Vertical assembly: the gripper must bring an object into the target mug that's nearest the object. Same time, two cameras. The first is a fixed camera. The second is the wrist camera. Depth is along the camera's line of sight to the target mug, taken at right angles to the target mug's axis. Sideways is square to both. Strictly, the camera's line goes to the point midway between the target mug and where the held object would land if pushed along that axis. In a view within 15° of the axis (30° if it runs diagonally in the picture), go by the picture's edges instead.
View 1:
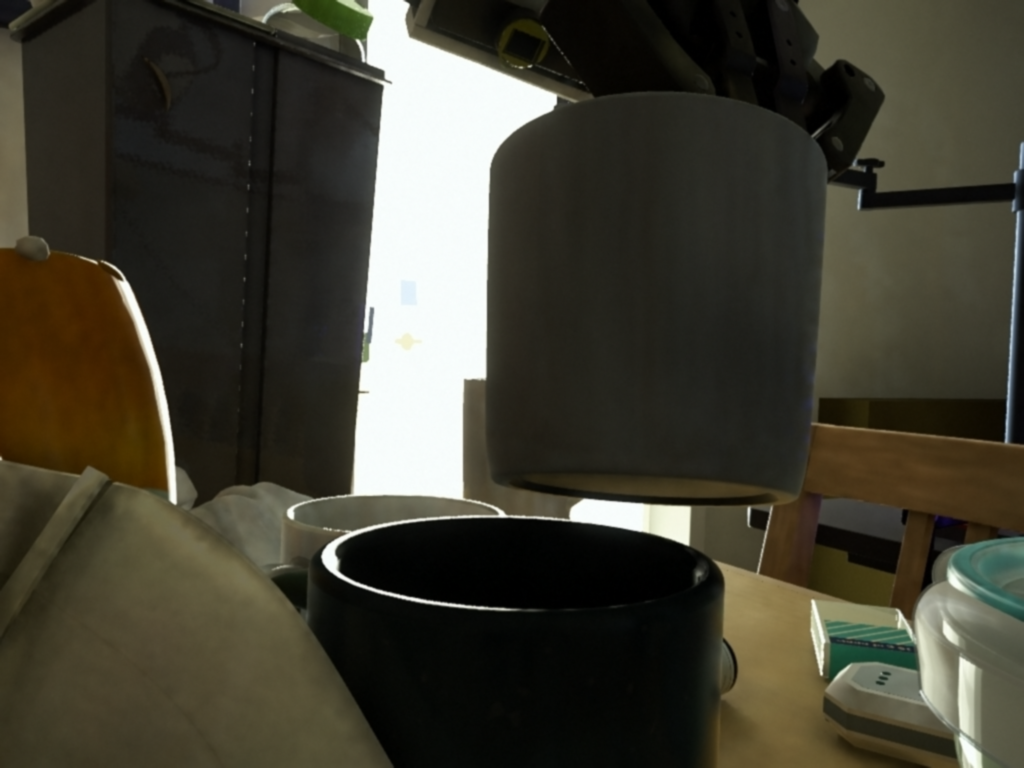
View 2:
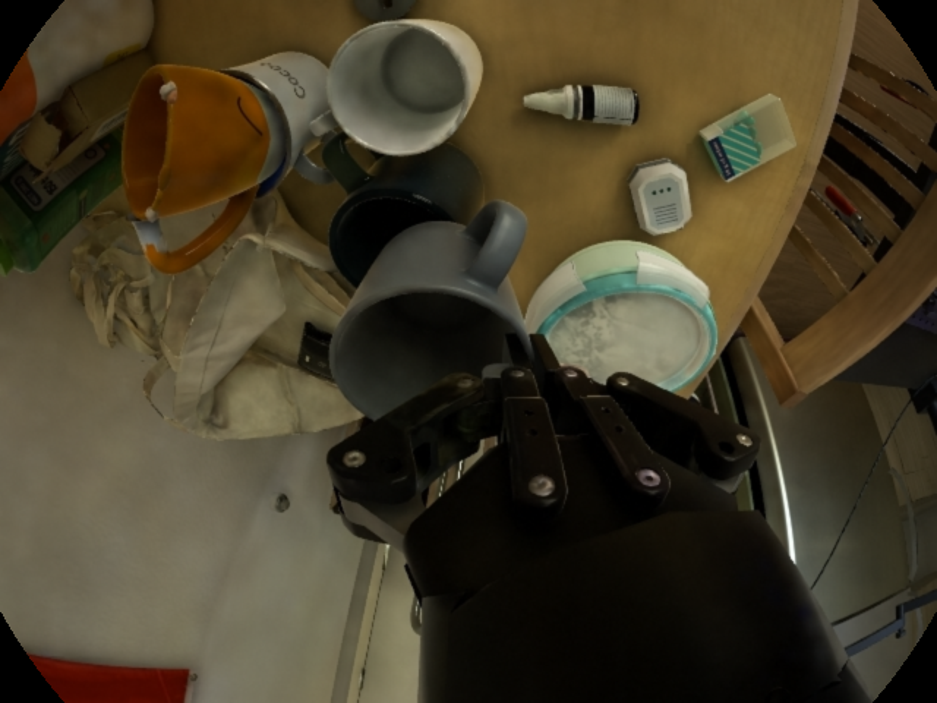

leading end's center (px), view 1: x=640, y=492
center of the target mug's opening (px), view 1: x=516, y=553
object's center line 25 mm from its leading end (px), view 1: x=644, y=394
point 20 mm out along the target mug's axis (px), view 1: x=519, y=468
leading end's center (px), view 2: x=440, y=278
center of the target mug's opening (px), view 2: x=394, y=256
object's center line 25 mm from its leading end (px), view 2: x=437, y=300
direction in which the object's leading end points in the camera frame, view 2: [-0.01, -0.65, 0.76]
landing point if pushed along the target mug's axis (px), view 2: x=444, y=264
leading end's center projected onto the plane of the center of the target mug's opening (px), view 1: x=637, y=546
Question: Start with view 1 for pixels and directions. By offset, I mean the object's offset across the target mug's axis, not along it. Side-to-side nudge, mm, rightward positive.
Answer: -29.2 mm
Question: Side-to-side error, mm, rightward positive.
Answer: 29.2 mm
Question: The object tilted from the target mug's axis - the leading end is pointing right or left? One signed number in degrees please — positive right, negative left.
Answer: -1
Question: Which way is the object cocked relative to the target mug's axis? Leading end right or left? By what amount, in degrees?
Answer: 1° left
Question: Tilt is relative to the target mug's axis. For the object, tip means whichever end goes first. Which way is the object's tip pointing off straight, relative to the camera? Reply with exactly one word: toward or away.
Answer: toward
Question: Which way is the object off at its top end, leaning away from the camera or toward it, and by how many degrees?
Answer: Away from the camera, 14°
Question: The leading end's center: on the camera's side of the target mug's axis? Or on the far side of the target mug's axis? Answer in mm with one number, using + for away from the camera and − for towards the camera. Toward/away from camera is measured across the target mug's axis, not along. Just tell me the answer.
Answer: 14.5
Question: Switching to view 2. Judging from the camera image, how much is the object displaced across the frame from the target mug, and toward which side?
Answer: 31.5 mm toward the right
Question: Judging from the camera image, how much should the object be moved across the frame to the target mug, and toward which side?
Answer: 31.5 mm toward the left
